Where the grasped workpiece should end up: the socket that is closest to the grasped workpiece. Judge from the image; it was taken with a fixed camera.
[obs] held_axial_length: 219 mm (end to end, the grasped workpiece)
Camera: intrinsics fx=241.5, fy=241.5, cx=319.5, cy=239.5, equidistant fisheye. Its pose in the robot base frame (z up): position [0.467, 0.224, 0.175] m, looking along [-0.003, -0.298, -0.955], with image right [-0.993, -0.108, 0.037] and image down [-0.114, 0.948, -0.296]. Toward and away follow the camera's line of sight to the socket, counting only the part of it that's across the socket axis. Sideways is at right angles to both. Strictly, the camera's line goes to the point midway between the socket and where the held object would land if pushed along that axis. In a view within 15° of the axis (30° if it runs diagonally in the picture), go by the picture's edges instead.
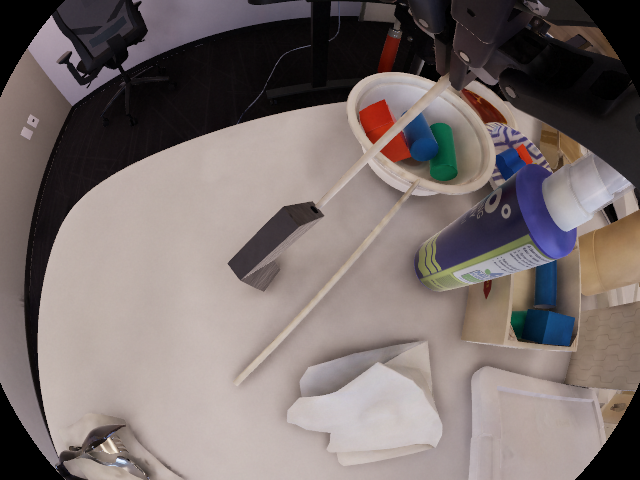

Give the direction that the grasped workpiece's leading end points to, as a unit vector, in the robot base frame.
[0.53, 0.42, -0.73]
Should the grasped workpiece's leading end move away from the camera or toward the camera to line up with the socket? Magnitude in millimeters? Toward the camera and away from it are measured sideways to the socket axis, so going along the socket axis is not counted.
away, 0.5 mm
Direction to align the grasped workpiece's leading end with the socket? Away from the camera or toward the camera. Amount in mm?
away, 0.5 mm
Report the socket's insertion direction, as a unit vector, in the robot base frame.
[0.65, 0.53, -0.55]
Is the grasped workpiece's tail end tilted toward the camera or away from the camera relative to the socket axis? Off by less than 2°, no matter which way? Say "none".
toward
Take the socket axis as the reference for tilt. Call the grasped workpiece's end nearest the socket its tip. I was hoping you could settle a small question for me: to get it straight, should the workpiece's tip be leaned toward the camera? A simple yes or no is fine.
Yes
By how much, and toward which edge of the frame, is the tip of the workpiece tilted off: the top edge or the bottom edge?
4° toward the bottom edge
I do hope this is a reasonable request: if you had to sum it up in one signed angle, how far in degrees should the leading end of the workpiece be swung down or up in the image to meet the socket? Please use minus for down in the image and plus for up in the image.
+4°
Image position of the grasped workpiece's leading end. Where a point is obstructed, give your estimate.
x=318, y=206
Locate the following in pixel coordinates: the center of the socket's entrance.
x=314, y=209
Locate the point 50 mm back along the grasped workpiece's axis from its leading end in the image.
x=378, y=145
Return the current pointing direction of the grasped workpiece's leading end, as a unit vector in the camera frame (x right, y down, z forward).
[-0.60, 0.55, 0.57]
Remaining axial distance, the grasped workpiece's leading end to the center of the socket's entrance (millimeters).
3.3 mm
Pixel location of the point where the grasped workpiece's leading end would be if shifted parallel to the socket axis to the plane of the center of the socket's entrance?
x=314, y=210
